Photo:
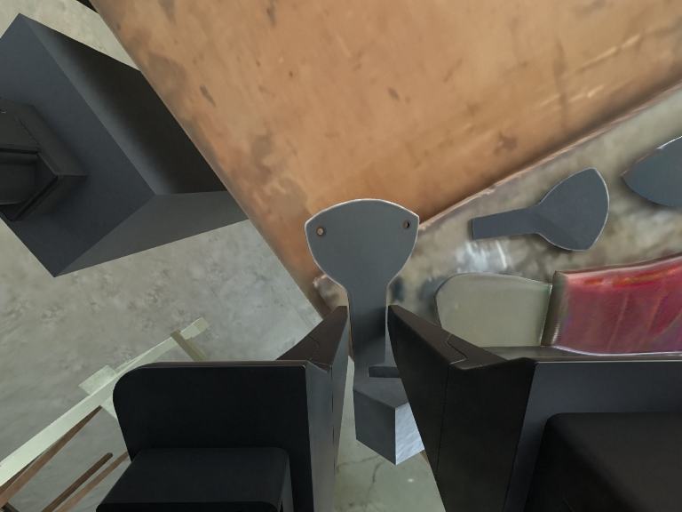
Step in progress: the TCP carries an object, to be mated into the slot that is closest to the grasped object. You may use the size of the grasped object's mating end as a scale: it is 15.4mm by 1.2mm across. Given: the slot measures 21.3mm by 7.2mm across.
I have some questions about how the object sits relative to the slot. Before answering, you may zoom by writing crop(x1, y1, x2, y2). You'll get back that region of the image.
crop(270, 250, 460, 440)
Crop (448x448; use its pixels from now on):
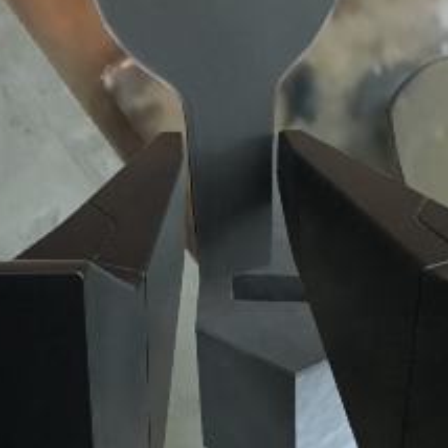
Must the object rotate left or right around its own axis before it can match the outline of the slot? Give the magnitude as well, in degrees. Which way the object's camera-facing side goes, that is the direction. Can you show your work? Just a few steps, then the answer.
Across its leading end, its midline runs from [200, 282] to [270, 265]
Matched to the slot, that would run from [198, 272] to [273, 274]
So it's rolled about 23° right
=> 23° left
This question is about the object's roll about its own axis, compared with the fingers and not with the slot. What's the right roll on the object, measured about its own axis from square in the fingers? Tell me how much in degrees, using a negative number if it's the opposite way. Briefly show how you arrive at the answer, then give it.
Across its leading end, its midline runs from [200, 282] to [270, 265]
Square in the fingers, that would run from [198, 275] to [273, 271]
So it's rolled about 16° right
=> 16
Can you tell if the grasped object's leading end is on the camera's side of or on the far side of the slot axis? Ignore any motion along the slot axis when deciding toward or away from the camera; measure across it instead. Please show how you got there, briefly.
Leading end at [235, 273], slot at [286, 288]
Gap along the axis ≈ 5.3 mm
Pushed straight in, it lands at [236, 296]
Its miss has a component of 10.7 px towards the camera
Scale that way ≈ 3.75 px/mm
Offset = 10.7 / 3.75 = 2.9 mm
=> camera's side
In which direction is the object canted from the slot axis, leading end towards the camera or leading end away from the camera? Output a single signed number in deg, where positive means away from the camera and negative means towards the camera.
-5
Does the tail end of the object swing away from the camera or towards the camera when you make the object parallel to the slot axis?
towards
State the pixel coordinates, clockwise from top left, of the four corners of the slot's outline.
[231, 273], [339, 276], [345, 303], [231, 300]
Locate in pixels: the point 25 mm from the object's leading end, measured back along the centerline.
[231, 151]
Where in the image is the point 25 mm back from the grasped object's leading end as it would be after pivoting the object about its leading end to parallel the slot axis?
[230, 156]
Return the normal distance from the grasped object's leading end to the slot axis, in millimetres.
10.0
